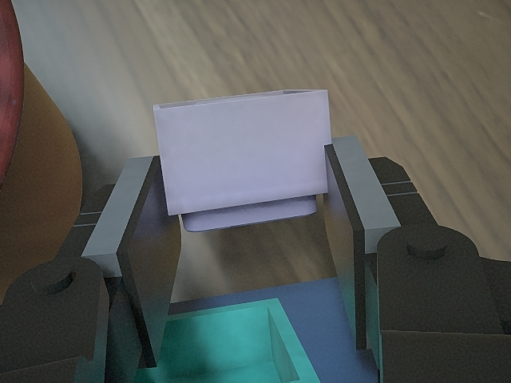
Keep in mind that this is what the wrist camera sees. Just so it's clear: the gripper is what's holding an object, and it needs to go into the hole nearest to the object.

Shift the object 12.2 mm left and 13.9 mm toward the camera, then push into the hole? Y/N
Yes. It's already straight, so go ahead.

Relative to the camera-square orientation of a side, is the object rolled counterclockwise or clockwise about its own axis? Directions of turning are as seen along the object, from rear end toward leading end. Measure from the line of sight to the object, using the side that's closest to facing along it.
counterclockwise

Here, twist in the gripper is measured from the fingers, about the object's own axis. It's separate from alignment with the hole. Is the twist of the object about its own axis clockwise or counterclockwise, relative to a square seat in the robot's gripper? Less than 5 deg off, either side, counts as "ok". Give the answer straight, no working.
counterclockwise
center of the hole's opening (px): (200, 350)
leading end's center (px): (243, 209)
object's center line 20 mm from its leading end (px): (233, 116)
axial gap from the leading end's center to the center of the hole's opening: 24.0 mm
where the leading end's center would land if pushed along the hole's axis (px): (255, 313)
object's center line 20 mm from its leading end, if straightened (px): (233, 116)
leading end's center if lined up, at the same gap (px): (185, 235)
